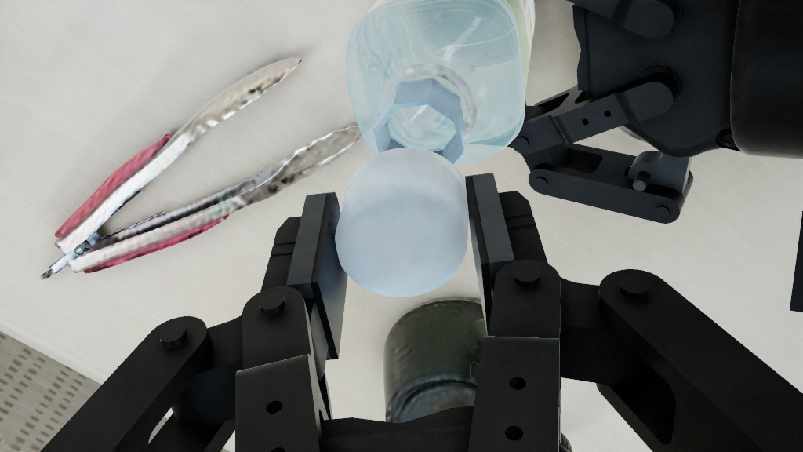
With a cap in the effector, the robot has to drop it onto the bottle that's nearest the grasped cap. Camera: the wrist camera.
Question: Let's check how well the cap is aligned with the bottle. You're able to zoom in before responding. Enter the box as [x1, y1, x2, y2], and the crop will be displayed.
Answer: [220, 50, 510, 340]
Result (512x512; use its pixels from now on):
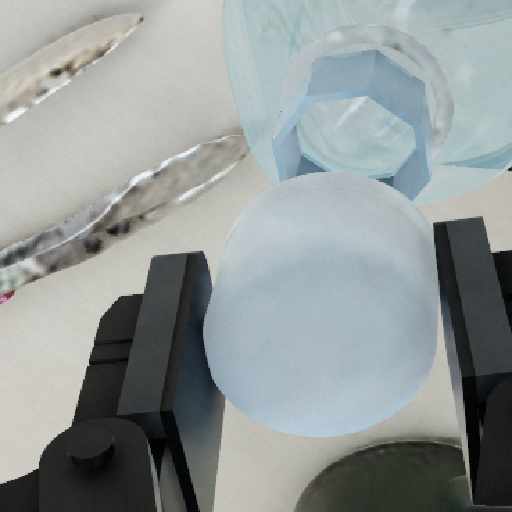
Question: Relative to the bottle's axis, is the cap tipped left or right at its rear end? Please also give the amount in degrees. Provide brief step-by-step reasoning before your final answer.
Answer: Leading end at (330, 269)
20 mm back along its center line: (332, 346)
If it were straight, that would be at (316, 348)
The difference has a component of 14.8 px right
At about 7.54 px/mm, that's 14.8 / 7.54 = 2.0 mm
Its rear end leans asin(2.0 / 20) = 6° that way, so its leading end points left
So: right, 6°
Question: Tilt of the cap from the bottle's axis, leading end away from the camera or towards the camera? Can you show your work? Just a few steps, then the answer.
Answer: If it were straight, the cap would be seen about 32° from end-on
It's seen about 31° from end-on
Its rear end leans 32 - 31 = 1° towards the camera, so its leading end points away from the camera
So: away
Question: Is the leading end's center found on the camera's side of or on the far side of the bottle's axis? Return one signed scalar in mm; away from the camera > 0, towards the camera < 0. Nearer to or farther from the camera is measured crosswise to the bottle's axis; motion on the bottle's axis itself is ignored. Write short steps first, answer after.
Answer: Leading end at (330, 269), bottle at (351, 161)
Gap along the axis ≈ 34.5 mm
Pushed straight on, it lands at (350, 162)
Its miss has a component of 1.1 px away from the camera
Scale that way ≈ 5.29 px/mm
Offset = 1.1 / 5.29 = 0.2 mm
So: 0.2
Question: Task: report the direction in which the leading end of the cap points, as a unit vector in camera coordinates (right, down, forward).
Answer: [0.00, -0.54, 0.84]
